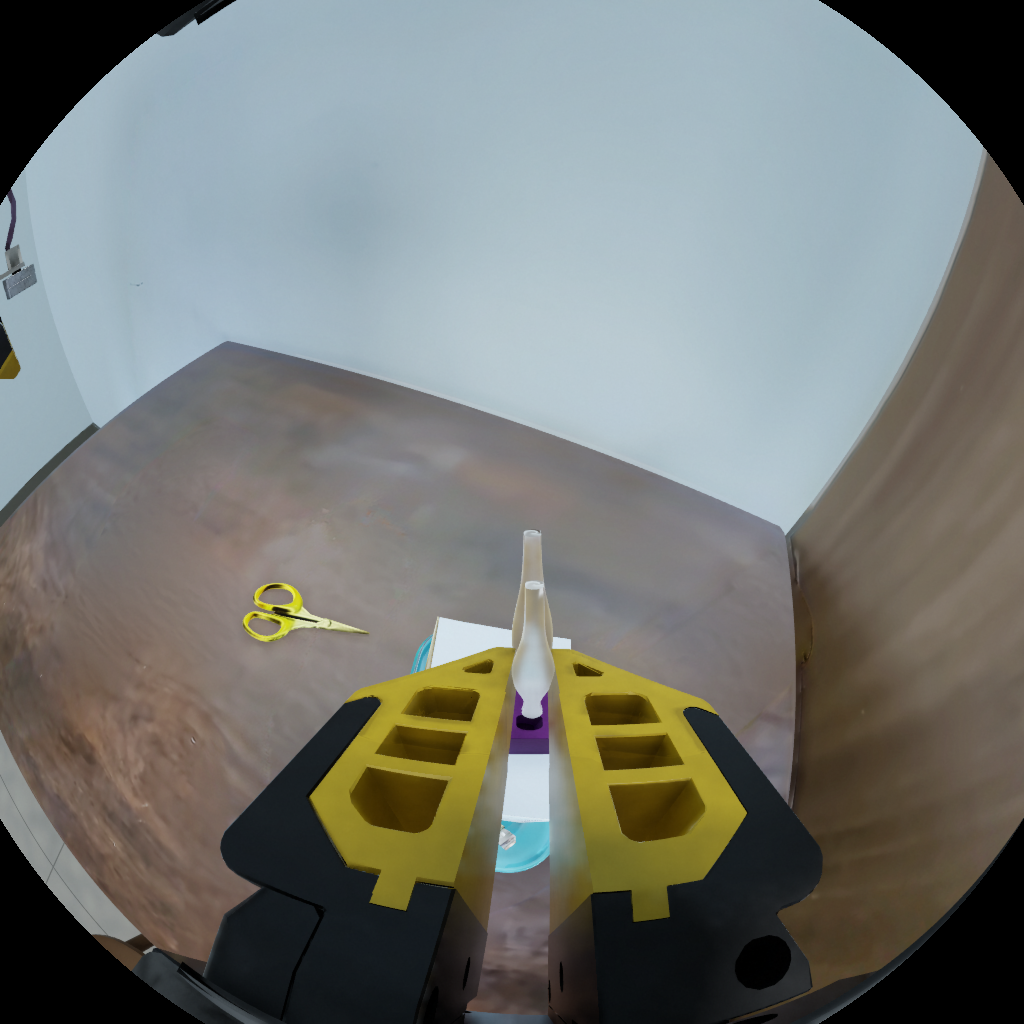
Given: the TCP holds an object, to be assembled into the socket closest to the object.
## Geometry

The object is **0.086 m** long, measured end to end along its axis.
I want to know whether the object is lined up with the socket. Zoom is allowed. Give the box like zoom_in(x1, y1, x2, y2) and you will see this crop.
zoom_in(480, 670, 580, 770)
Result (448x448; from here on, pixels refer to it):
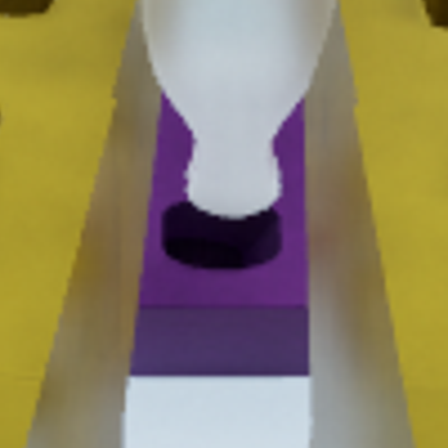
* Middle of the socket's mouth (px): (221, 233)
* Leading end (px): (233, 201)
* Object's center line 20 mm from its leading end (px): (233, 124)
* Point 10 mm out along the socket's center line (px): (246, 203)
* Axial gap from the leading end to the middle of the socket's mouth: 17.2 mm
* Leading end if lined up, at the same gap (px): (266, 178)
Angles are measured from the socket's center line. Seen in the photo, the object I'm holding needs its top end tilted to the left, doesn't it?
No
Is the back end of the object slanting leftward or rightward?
It slants leftward.
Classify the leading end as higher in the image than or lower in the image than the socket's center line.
Lower
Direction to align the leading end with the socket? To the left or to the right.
Right
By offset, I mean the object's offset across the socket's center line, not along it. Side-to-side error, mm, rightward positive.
-2.4 mm
